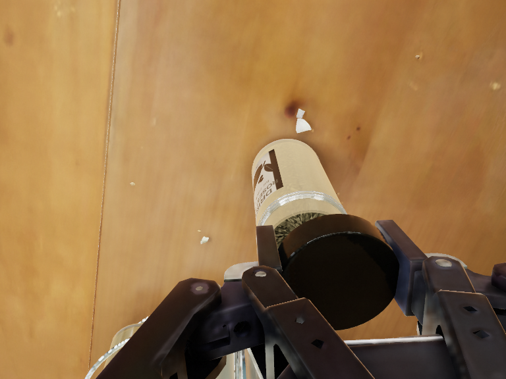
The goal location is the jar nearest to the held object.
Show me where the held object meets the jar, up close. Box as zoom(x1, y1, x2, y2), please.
zoom(210, 100, 430, 320)
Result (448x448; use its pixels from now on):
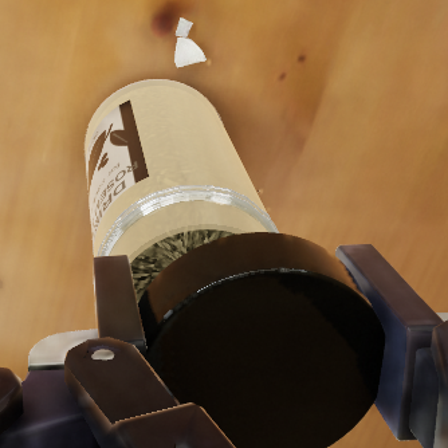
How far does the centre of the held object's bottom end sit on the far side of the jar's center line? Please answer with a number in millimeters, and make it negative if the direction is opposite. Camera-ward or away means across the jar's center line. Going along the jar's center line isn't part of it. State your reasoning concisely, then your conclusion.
Leading end at (246, 334), jar at (199, 306)
Gap along the axis ≈ 18.2 mm
Pushed straight on, it lands at (228, 282)
Its miss has a component of 15.1 px closer to the camera
Scale that way ≈ 3.98 px/mm
Offset = 15.1 / 3.98 = 3.8 mm
Answer: -3.8
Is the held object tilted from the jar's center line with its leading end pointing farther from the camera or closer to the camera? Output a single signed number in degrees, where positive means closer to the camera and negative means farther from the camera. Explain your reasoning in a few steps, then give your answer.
If it were straight, the held object would be seen about 38° from end-on
It's seen about 39° from end-on
Its rear end leans 39 - 38 = 1° farther from the camera, so its leading end points closer to the camera
Answer: 1
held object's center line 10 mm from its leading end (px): (259, 368)
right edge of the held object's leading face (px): (362, 299)
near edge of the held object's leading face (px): (217, 237)
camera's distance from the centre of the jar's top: 17.8 cm
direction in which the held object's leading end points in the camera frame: [-0.06, -0.44, 0.89]
